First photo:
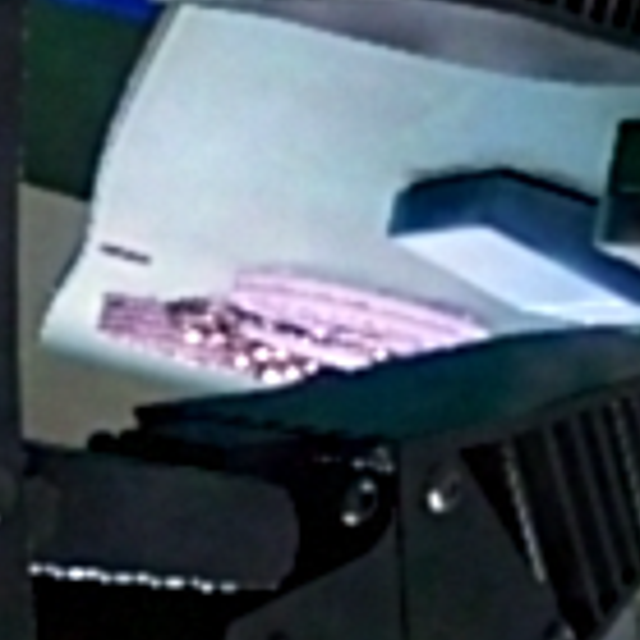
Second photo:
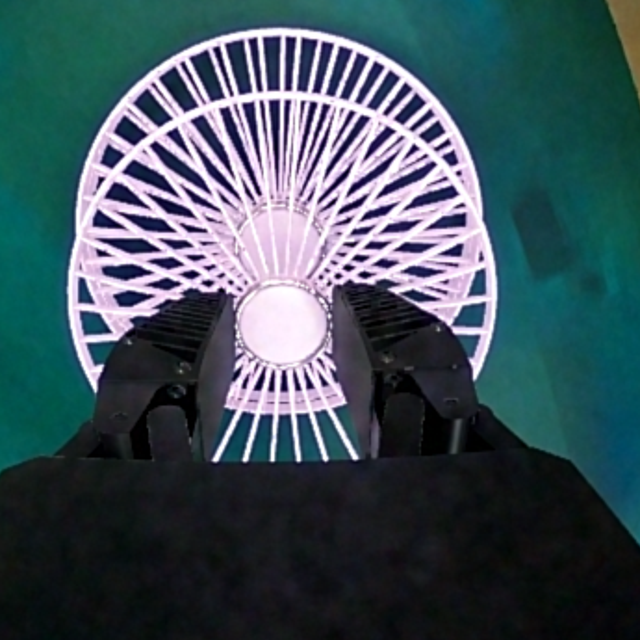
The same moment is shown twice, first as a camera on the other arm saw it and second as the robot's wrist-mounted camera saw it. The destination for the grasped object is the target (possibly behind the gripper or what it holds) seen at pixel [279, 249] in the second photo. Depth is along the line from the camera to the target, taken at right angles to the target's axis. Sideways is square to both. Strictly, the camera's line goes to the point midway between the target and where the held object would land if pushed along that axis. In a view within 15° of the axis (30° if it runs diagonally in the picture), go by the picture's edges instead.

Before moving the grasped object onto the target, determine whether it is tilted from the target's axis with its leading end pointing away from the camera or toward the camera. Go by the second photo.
Away

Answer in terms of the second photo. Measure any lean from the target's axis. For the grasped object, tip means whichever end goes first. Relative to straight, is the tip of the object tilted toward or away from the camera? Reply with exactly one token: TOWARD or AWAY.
AWAY

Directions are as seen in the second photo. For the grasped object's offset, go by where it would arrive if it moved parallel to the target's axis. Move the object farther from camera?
No

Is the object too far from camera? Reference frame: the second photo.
Yes
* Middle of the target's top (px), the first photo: [355, 337]
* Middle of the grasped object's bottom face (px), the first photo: [372, 354]
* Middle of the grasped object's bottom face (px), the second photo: [282, 311]
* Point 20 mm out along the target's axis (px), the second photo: [280, 273]
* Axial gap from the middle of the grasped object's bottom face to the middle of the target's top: 0.0079 m
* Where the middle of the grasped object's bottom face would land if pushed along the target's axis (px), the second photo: [282, 301]
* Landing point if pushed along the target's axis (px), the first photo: [375, 340]
